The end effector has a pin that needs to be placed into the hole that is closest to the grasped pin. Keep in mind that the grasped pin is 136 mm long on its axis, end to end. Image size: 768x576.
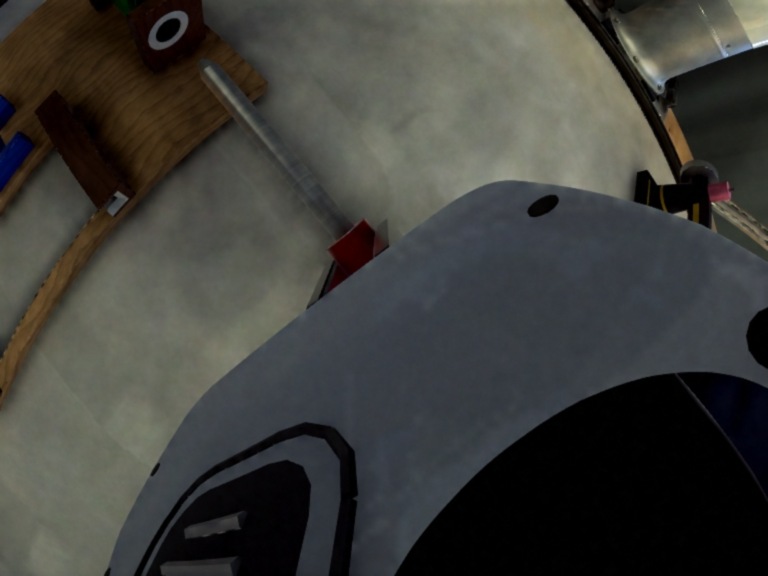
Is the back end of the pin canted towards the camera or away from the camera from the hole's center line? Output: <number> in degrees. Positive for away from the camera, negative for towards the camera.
-1
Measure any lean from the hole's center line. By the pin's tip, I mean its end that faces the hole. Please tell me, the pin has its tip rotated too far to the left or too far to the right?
Too far to the right.
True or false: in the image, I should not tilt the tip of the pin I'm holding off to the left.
False
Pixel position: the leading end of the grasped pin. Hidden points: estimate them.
[200, 60]
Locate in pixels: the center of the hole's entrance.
[168, 30]
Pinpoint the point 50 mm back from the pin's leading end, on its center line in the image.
[268, 141]
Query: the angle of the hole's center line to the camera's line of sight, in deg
48°
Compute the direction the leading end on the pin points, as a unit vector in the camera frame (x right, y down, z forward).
[-0.62, -0.74, -0.26]
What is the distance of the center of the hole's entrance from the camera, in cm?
17.4 cm
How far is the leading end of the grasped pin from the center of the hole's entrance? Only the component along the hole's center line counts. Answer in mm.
28 mm
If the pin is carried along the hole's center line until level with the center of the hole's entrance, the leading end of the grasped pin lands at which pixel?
[168, 29]
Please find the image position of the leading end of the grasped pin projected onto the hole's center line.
[201, 61]
